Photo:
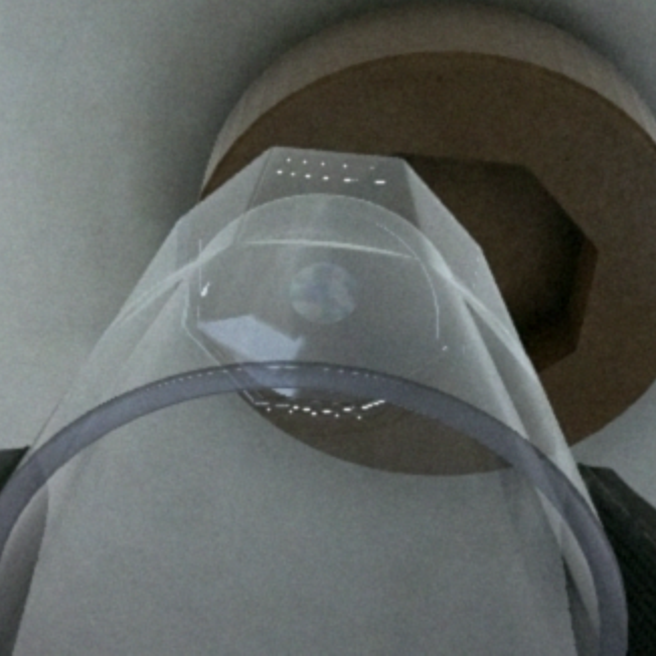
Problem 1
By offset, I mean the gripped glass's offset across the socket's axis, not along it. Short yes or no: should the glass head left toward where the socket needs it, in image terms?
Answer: No
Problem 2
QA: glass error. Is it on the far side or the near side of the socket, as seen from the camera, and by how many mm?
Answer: Near side, 7.5 mm
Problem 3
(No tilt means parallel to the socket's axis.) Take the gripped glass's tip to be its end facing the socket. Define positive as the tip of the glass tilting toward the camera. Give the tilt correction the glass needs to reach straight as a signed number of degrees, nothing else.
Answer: 7
